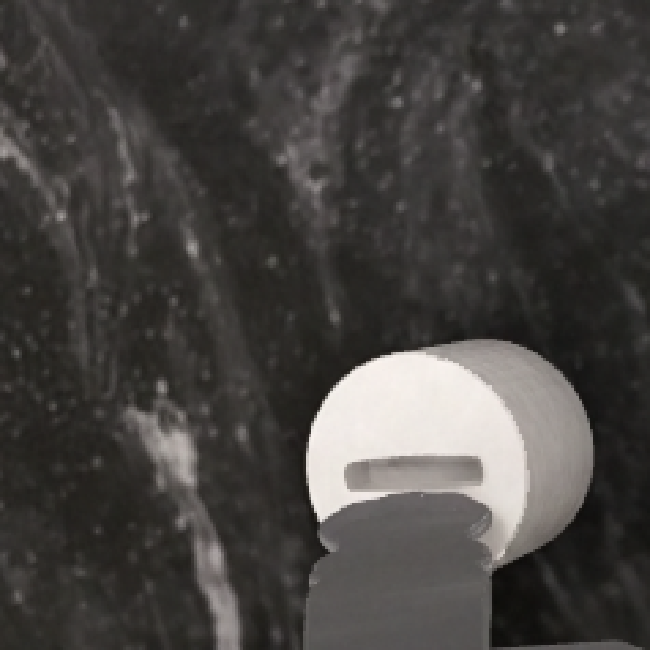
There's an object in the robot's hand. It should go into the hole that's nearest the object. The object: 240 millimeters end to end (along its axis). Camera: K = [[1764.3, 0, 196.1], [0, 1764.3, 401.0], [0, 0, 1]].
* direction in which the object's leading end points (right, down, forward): [0.13, -0.12, 0.98]
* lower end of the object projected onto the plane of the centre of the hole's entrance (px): (410, 498)
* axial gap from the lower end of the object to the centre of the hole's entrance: 2.1 mm
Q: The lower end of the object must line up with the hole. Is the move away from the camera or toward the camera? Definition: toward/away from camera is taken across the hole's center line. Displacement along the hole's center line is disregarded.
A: toward
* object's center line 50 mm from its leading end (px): (400, 561)
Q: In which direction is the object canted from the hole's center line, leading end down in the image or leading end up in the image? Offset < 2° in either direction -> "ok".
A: up
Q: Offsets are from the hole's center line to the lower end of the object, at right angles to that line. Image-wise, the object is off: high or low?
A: Low
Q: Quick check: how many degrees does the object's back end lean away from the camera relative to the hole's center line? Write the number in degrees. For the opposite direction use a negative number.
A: -22
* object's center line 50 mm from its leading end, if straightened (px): (265, 548)
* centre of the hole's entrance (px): (412, 473)
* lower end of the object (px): (405, 499)
